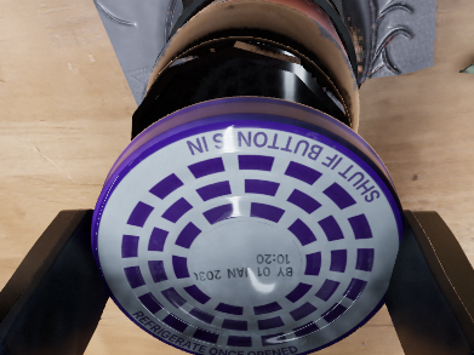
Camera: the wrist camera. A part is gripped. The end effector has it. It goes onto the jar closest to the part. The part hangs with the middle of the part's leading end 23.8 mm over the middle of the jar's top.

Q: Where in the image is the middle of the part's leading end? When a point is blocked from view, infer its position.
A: [246, 246]
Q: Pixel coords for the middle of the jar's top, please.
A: [237, 171]
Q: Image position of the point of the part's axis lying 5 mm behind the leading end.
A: [246, 260]
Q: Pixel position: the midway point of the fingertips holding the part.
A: [246, 227]
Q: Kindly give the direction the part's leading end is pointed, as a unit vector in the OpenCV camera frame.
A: [0.04, -0.60, 0.80]
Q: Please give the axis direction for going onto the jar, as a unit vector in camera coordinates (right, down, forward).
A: [0.13, -0.61, 0.78]
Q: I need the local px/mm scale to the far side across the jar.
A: 3.3
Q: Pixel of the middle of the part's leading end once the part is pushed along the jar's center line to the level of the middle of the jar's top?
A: [255, 193]
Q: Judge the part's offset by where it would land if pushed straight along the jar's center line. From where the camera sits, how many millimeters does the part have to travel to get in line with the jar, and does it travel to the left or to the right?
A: 6.0 mm, to the left
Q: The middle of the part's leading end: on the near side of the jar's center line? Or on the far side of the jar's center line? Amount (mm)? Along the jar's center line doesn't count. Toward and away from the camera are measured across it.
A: 5.6 mm to the far side
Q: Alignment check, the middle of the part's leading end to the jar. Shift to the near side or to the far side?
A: near side
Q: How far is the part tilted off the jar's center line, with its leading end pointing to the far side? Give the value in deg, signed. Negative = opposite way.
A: 2
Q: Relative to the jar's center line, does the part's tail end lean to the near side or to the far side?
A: near side
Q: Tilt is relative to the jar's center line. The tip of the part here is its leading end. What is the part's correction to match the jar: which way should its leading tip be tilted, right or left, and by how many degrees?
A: Right, 5 degrees
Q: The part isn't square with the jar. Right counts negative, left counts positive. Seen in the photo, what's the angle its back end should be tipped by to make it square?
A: 5°
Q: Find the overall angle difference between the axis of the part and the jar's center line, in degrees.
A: 5
